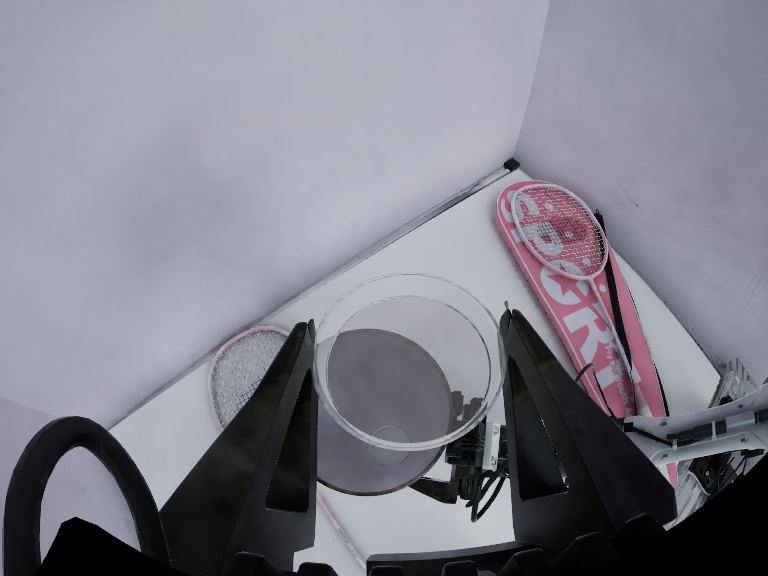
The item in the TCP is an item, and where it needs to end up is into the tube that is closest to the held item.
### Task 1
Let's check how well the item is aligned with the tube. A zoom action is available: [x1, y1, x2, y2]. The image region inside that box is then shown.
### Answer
[250, 196, 630, 576]
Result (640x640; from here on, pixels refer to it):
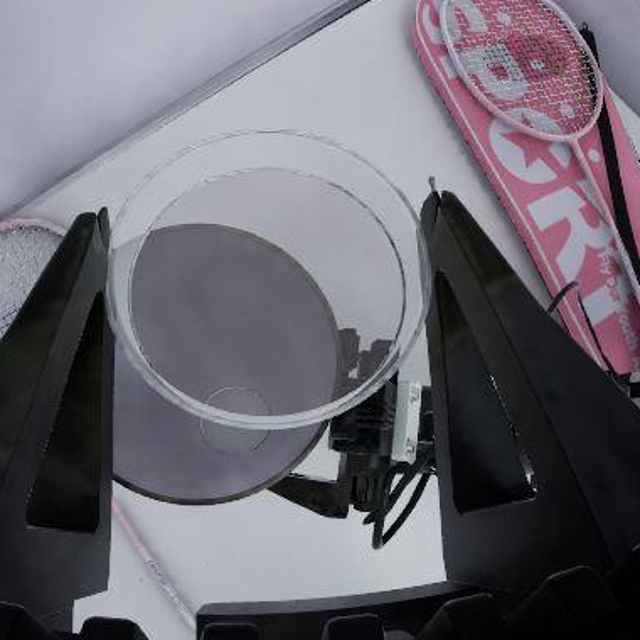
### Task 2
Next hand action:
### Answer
Tilt the item's top 6° toward the bottom of the picture, pivoting on its bottom. Move the item 16.1 mm to the left and 15.4 mm toward the bottom of the picture. Then slide it straight in.
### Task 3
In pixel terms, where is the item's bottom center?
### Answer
(266, 285)
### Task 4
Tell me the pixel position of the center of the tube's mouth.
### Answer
(193, 359)
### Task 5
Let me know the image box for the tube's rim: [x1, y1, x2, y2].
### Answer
[58, 228, 336, 498]
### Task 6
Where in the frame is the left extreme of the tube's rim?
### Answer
(57, 354)
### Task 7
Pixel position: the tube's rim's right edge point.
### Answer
(337, 355)
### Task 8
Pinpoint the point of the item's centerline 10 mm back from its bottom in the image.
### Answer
(267, 267)
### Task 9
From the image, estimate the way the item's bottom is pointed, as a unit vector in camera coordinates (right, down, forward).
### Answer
[0.06, 0.58, 0.81]
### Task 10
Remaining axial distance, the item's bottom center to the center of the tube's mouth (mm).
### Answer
Can't tell exactly when looking along the axis: roughly 0 to 12 mm. A look from the side would settle it.
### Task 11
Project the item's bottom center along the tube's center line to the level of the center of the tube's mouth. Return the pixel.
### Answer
(266, 291)
